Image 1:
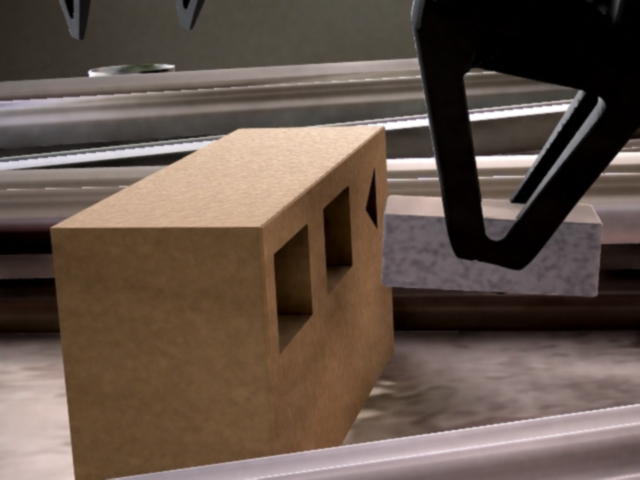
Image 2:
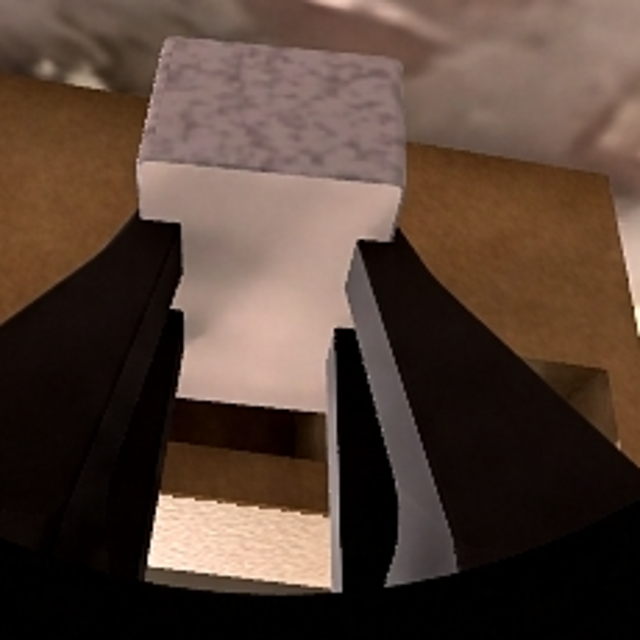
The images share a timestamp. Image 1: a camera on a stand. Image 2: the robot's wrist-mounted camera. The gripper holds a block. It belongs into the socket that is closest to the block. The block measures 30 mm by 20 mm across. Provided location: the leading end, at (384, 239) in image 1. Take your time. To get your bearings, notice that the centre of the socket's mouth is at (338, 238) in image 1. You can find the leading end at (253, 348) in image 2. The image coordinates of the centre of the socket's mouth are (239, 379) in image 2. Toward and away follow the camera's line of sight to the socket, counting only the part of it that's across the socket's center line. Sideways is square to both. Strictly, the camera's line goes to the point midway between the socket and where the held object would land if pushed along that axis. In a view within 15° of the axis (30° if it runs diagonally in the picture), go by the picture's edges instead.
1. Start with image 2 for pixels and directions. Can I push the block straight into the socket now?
No. Tilt the block's tail end 9 degrees right and 2 degrees closer to the camera, pivoting on its leading end. Then push it straight in.
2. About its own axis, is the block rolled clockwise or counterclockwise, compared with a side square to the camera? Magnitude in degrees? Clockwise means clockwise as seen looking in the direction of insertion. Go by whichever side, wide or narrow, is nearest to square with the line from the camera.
0 degrees
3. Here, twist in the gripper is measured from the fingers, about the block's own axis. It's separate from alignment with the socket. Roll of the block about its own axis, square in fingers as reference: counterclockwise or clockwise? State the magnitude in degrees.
Clockwise, 1 degree
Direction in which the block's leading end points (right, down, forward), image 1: [-1.00, -0.05, 0.08]
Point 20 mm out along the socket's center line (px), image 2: (260, 331)
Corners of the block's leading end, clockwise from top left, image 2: (170, 285), (346, 303), (343, 416), (151, 396)
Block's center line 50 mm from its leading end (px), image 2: (273, 148)
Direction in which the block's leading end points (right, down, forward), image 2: [-0.05, 0.68, 0.73]
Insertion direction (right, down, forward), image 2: [-0.17, 0.60, 0.78]
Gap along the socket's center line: 13 mm
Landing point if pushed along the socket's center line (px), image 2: (239, 378)
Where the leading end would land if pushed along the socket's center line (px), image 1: (338, 239)
